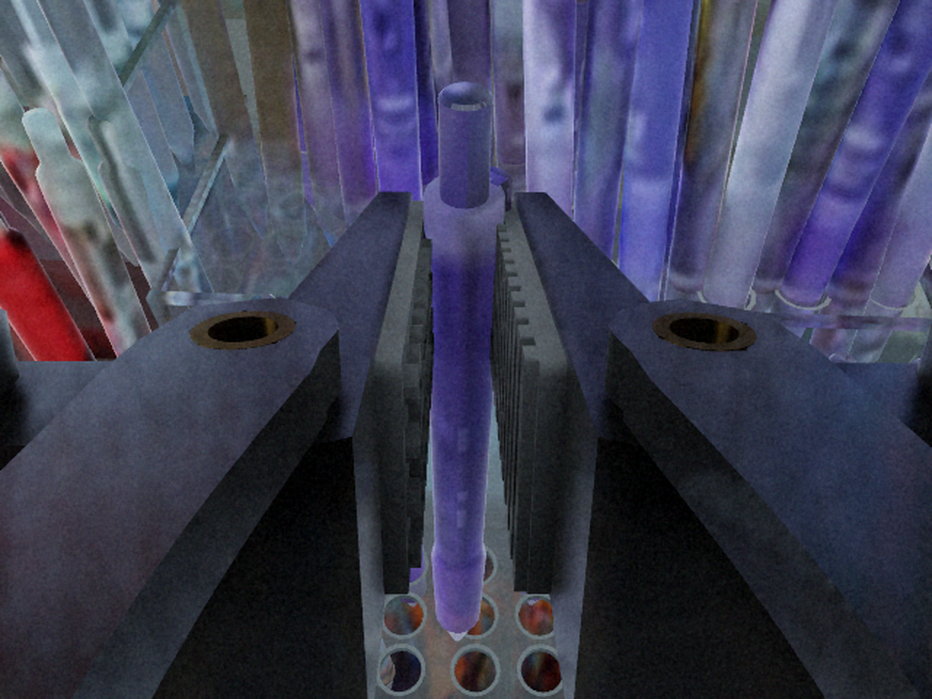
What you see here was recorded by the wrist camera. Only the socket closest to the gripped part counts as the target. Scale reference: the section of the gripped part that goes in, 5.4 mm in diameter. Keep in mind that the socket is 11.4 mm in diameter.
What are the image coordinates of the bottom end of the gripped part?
(457, 638)
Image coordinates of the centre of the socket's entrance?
(475, 669)
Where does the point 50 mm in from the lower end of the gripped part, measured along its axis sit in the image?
(458, 538)
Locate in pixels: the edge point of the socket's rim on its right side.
(496, 669)
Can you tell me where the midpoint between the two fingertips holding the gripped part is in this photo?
(462, 280)
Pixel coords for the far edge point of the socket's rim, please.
(475, 647)
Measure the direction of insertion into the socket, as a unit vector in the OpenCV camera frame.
[0.00, 0.63, 0.78]
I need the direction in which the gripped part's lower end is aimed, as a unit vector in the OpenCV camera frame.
[-0.01, 0.69, 0.73]
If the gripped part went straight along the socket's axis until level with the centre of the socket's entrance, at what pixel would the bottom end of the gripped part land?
(458, 666)
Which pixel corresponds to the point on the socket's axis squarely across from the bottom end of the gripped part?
(476, 641)
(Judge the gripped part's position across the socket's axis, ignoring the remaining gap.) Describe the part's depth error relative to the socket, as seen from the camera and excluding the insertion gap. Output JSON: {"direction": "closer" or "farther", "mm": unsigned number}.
{"direction": "farther", "mm": 0.7}
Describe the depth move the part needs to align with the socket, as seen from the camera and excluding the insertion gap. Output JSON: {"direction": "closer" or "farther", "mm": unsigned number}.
{"direction": "closer", "mm": 0.7}
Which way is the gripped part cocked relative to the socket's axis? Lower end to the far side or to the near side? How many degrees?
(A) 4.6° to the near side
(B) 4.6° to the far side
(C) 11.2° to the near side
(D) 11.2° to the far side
A
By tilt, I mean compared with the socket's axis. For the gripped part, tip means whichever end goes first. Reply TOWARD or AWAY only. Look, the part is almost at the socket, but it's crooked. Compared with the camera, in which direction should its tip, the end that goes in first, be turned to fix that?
AWAY
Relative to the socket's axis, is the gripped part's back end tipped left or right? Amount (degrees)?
Right, 0.8°
